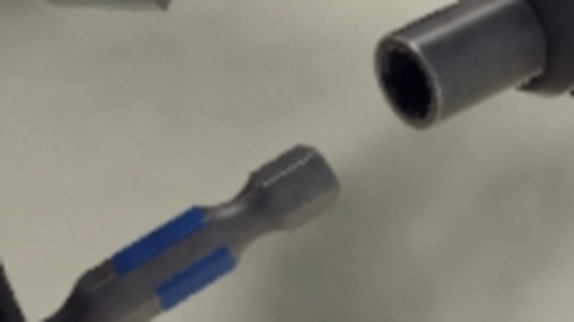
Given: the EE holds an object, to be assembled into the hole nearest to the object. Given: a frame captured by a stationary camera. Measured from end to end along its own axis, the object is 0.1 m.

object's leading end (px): [327, 168]
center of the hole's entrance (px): [406, 84]
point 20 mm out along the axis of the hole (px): [236, 166]
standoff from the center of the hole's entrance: 0.76 cm
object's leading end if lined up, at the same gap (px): [345, 113]
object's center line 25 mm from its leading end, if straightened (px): [106, 281]
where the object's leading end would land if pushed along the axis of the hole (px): [384, 139]
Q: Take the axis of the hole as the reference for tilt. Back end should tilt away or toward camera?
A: toward
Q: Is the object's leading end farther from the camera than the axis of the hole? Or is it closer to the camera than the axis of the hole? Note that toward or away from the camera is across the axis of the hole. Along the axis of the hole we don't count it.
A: farther
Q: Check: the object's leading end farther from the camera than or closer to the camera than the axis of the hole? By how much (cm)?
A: farther, 0.87 cm
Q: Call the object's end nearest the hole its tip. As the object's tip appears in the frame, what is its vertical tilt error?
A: Tip tilted up
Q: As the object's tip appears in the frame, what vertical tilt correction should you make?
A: Tip tilted down
